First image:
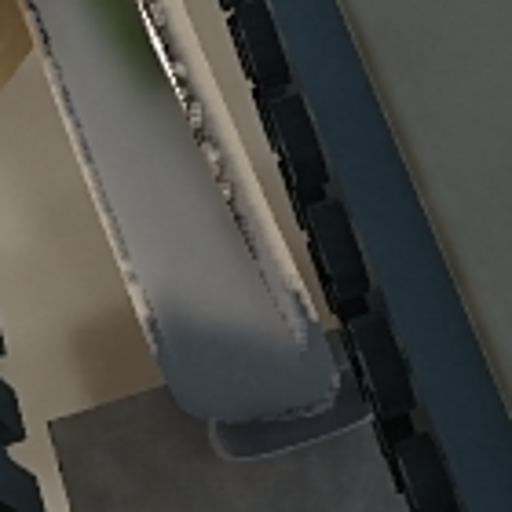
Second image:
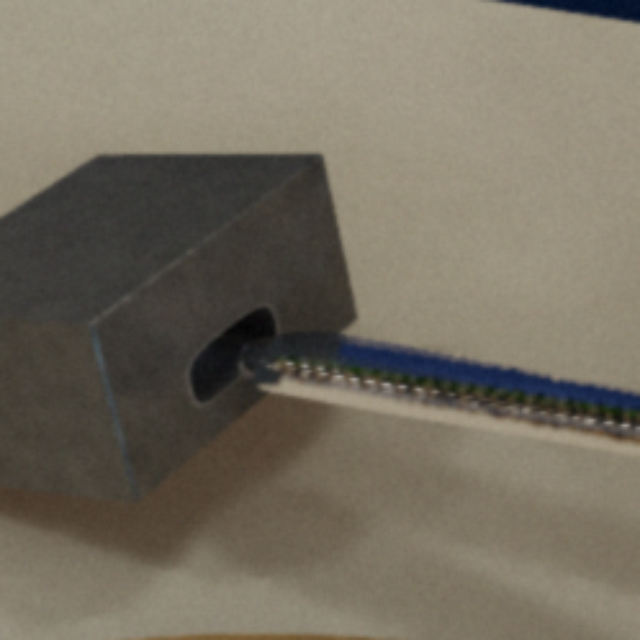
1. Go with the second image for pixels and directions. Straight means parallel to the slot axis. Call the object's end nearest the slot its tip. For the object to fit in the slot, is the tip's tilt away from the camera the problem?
No
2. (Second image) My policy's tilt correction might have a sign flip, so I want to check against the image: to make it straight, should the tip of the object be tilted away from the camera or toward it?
The tip should be tilted away from the camera.
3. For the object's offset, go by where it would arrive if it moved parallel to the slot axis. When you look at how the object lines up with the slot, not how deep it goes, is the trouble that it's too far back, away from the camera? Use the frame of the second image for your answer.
Yes
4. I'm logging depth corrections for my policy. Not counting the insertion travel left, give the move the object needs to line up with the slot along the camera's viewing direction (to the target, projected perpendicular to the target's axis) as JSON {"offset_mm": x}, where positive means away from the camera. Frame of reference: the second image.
{"offset_mm": -4}
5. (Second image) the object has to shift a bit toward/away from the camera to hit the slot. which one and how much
toward, 4 mm
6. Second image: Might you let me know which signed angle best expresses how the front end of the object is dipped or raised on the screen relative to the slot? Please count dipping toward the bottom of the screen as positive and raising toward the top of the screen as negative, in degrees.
-6°
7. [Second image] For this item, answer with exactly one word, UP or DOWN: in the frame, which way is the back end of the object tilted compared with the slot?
DOWN
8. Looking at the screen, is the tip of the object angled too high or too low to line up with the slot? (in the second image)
Too high
